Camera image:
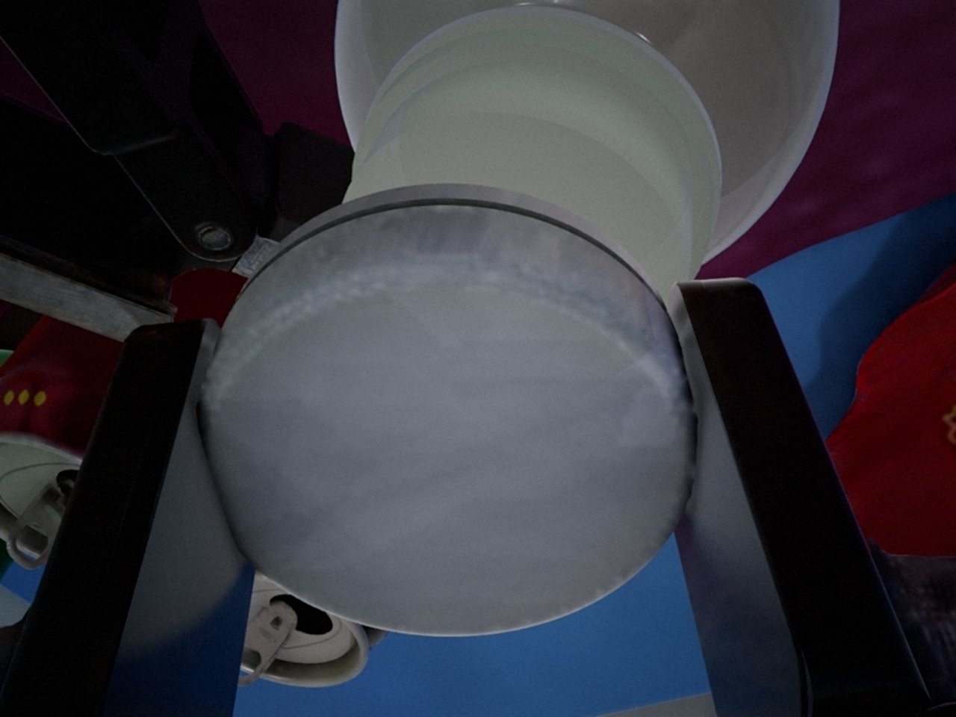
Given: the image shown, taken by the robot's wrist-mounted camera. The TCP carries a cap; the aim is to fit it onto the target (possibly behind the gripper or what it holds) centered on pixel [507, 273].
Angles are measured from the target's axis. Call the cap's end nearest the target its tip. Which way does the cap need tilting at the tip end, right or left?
Right
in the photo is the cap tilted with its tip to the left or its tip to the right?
left
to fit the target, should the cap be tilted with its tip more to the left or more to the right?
right
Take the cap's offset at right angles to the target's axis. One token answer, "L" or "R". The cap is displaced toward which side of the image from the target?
L
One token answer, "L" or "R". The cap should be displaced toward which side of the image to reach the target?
R
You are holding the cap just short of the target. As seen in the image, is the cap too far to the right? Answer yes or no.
No
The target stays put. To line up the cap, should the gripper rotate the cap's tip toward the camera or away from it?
Rotate the tip 9.3° toward the camera.
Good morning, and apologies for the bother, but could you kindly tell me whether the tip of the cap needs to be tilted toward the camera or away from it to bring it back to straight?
Toward
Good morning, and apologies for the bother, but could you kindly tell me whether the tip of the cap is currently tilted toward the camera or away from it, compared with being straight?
Away
